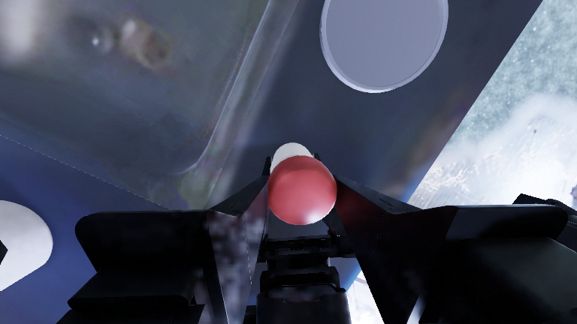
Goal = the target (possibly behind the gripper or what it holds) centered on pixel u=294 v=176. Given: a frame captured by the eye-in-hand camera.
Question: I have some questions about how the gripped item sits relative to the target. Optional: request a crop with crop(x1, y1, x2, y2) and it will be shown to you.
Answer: crop(250, 130, 360, 240)
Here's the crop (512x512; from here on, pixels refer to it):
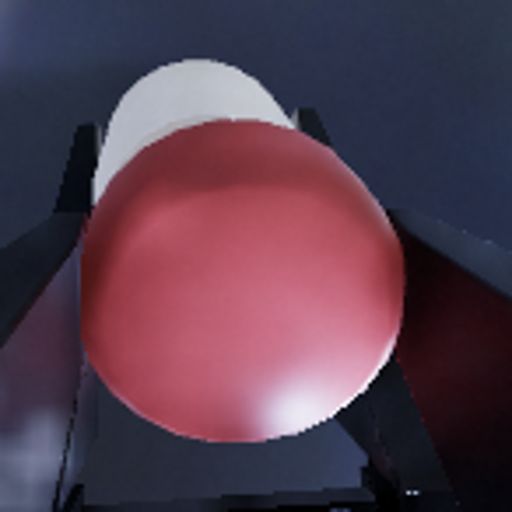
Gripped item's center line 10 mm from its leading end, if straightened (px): [238, 288]
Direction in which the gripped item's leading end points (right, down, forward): [-0.04, -0.30, 0.95]
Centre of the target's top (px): [209, 219]
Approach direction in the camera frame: [-0.01, -0.20, 0.98]
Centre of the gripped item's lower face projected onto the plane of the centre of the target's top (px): [224, 227]
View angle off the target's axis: 17°
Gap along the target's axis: 17 mm

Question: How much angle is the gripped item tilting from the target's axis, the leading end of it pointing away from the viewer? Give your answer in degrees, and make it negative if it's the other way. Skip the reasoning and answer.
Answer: -6
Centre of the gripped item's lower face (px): [232, 262]
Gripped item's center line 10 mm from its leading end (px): [240, 295]
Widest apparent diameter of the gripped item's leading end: 300 px
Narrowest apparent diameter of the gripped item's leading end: 270 px
